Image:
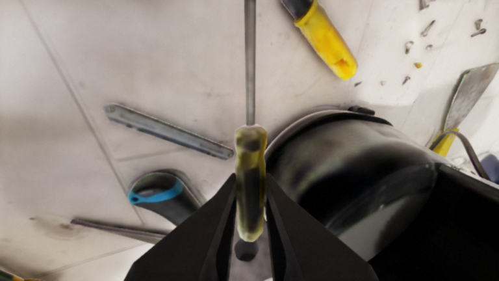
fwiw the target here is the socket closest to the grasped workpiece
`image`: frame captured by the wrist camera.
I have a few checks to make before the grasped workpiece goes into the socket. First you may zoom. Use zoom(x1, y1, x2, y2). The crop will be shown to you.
zoom(180, 101, 360, 281)
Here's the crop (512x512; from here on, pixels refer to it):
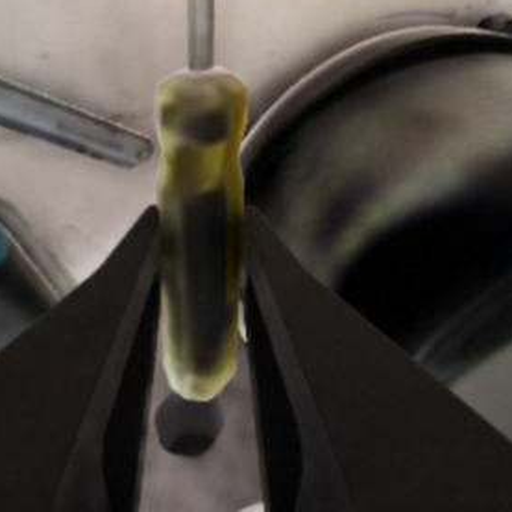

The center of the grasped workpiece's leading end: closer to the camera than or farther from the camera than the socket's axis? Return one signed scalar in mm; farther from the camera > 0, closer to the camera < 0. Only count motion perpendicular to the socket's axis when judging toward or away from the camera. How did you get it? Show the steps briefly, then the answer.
Leading end at (199, 381), socket at (189, 418)
Gap along the axis ≈ 39.8 mm
Pushed straight in, it lands at (202, 453)
Its miss has a component of 35.1 px closer to the camera
Scale that way ≈ 3.3 px/mm
Offset = 35.1 / 3.3 = 10.6 mm
So: -10.6

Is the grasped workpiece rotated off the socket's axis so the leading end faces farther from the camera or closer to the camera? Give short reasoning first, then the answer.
Leading end at (199, 381)
50 mm back along its center line: (199, 231)
If it were straight, that would be at (196, 252)
The difference has a component of 22.3 px farther from the camera
At about 3.21 px/mm, that's 22.3 / 3.21 = 6.9 mm
Its back end leans asin(6.9 / 50) = 8° that way, so its leading end points closer to the camera
So: Closer

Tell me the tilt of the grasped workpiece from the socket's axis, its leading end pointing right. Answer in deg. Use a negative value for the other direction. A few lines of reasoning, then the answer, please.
Leading end at (199, 381)
50 mm back along its center line: (199, 231)
If it were straight, that would be at (196, 252)
The difference has a component of 4.6 px right
At about 4.34 px/mm, that's 4.6 / 4.34 = 1.1 mm
Its back end leans asin(1.1 / 50) = 1° that way, so its leading end points left
So: -1

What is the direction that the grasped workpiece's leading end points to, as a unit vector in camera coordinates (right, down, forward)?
[0.00, 0.92, 0.38]
